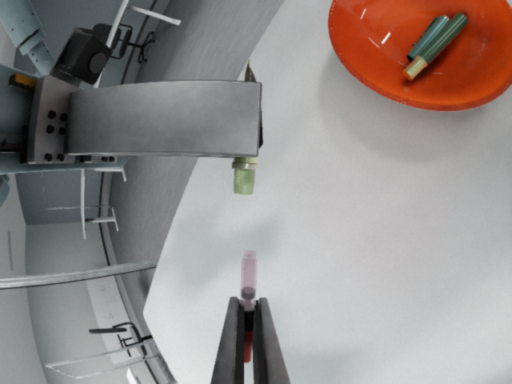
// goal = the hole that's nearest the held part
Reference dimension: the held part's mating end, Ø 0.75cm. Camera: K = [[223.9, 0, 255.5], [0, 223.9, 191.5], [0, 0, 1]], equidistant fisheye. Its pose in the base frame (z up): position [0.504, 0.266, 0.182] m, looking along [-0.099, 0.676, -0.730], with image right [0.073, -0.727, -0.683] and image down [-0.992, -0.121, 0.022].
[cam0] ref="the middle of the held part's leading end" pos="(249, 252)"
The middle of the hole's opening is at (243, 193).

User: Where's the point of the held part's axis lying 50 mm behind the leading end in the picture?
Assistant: (246, 335)

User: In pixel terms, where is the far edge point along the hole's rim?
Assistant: (243, 192)

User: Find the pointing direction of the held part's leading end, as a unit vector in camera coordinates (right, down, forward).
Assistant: [0.05, -0.99, -0.12]

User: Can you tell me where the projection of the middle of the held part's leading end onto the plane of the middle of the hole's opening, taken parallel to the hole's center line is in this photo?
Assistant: (253, 194)

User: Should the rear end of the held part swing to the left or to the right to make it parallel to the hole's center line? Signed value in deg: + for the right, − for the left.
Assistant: -1

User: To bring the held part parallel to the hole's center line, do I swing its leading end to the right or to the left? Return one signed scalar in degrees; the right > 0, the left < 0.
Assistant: 1

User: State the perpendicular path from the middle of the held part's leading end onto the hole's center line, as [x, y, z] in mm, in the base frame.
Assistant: [0.0, 4.7, 1.3]

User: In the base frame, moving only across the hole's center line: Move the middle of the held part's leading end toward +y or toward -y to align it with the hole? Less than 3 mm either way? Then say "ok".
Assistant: +y

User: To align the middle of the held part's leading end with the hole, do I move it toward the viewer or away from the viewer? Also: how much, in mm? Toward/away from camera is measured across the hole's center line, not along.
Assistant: Can't tell exactly from this view: somewhere between 3 mm toward and 12 mm away. A closer look or another angle would help.
